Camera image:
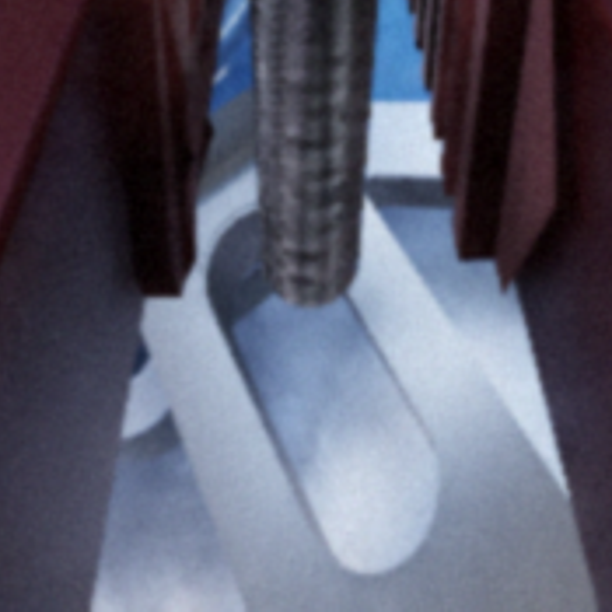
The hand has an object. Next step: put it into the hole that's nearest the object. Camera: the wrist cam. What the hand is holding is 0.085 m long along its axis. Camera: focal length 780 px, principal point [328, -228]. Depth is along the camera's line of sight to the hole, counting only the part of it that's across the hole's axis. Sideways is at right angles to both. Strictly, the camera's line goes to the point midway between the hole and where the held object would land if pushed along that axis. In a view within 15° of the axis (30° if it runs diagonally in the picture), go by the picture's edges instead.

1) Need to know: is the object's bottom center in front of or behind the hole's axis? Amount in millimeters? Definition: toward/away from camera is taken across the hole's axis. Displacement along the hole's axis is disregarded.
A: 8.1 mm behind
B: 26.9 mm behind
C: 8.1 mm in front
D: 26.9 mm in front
A
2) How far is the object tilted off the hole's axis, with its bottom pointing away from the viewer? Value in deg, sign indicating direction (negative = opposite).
-1.2
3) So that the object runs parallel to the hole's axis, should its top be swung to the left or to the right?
left
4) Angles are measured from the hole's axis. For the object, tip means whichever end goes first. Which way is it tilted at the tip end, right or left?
left
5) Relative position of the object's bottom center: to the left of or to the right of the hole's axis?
right
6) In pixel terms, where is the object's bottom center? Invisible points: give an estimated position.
[310, 253]
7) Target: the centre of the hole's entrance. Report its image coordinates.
[311, 363]
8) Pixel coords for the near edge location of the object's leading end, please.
[336, 300]
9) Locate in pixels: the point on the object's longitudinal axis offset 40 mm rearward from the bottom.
[312, 74]
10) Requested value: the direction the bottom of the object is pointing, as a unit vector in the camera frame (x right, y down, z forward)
[-0.02, 0.86, 0.51]
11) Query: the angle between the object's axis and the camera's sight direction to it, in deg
27.8 degrees
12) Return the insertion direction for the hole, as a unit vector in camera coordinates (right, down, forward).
[0.17, 0.77, 0.61]
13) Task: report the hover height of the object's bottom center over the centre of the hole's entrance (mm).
11.2 mm
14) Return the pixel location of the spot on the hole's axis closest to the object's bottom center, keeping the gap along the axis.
[296, 338]
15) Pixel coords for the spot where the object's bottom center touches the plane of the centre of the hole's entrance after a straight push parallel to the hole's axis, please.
[323, 281]
